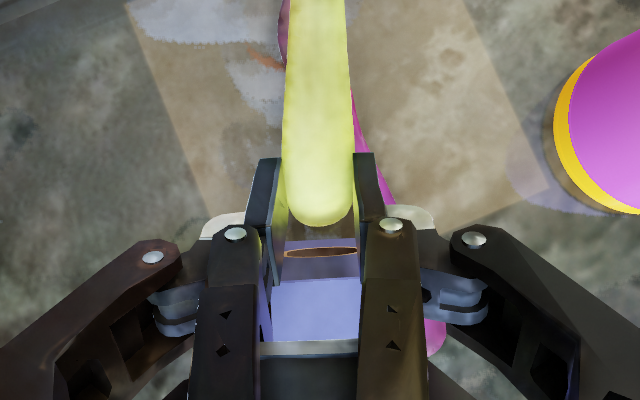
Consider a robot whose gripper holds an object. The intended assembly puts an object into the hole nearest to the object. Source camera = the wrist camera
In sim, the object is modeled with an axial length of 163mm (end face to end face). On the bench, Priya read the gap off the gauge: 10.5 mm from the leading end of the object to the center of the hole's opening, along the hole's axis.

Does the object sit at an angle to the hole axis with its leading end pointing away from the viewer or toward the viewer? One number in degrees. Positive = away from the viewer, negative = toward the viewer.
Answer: 8

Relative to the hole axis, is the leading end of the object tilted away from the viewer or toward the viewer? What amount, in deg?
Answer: away, 8 deg

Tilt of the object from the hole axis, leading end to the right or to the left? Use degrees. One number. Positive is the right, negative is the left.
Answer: 1
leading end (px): (320, 225)
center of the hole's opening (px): (322, 252)
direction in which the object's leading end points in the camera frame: [0.03, 0.84, 0.54]
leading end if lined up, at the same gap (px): (321, 224)
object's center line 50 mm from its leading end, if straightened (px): (317, 73)
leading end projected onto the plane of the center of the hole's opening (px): (321, 252)
